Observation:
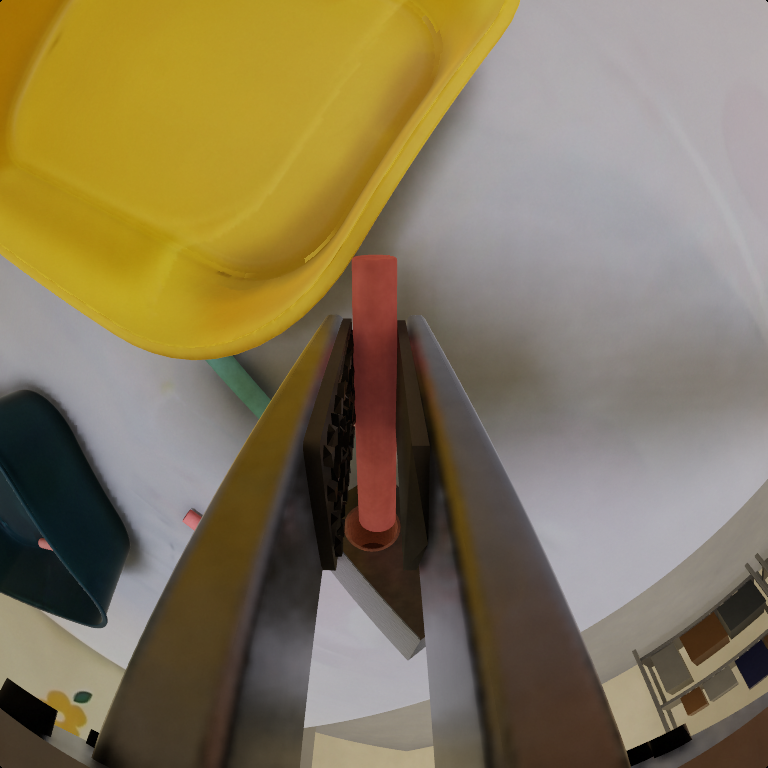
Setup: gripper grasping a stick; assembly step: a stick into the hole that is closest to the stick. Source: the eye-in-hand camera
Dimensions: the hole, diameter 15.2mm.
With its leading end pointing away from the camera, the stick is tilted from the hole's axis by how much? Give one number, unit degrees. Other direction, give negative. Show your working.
Leading end at [377, 519]
50 mm back along its center line: [375, 361]
If it were straight, that would be at [377, 393]
The difference has a component of 37.7 px farther from the camera
At about 3.05 px/mm, that's 37.7 / 3.05 = 12.4 mm
Its rear end leans asin(12.4 / 50) = 14° that way, so its leading end points closer to the camera
=> -14
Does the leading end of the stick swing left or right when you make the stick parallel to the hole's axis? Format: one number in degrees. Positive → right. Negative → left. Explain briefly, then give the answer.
Leading end at [377, 519]
50 mm back along its center line: [375, 361]
If it were straight, that would be at [377, 393]
The difference has a component of 1.7 px left
At about 4.81 px/mm, that's 1.7 / 4.81 = 0.4 mm
Its rear end leans asin(0.4 / 50) = 0° that way
=> 0
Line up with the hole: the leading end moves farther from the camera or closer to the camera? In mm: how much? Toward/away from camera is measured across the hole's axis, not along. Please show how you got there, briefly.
Leading end at [377, 519], hole at [372, 526]
Gap along the axis ≈ 2.9 mm
Pushed straight in, it lands at [377, 523]
Its miss has a component of 2.2 px farther from the camera
Scale that way ≈ 2.88 px/mm
Offset = 2.2 / 2.88 = 0.8 mm
=> closer, 0.8 mm
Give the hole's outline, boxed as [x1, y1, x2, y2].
[346, 504, 397, 548]
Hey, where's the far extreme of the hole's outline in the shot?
[372, 504]
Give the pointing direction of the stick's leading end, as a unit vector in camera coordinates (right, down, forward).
[0.00, 0.90, 0.44]
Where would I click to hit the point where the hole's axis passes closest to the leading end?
[372, 521]
